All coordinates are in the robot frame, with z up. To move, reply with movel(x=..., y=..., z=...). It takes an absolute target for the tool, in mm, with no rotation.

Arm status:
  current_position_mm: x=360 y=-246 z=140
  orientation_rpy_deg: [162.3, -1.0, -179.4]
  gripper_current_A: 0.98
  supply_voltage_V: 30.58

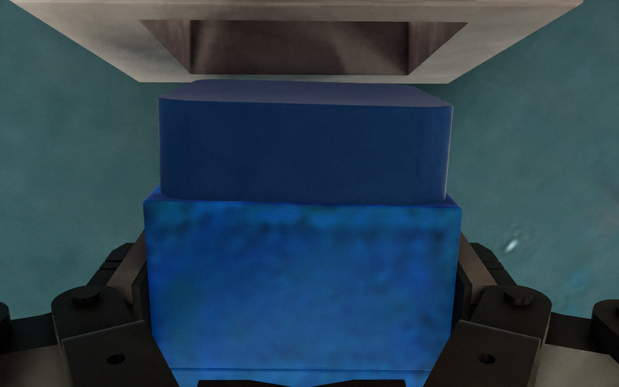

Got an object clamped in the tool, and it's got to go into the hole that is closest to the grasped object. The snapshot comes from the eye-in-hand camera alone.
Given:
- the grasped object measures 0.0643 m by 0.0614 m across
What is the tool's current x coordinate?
360

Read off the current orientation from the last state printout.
[162.3, -1.0, -179.4]
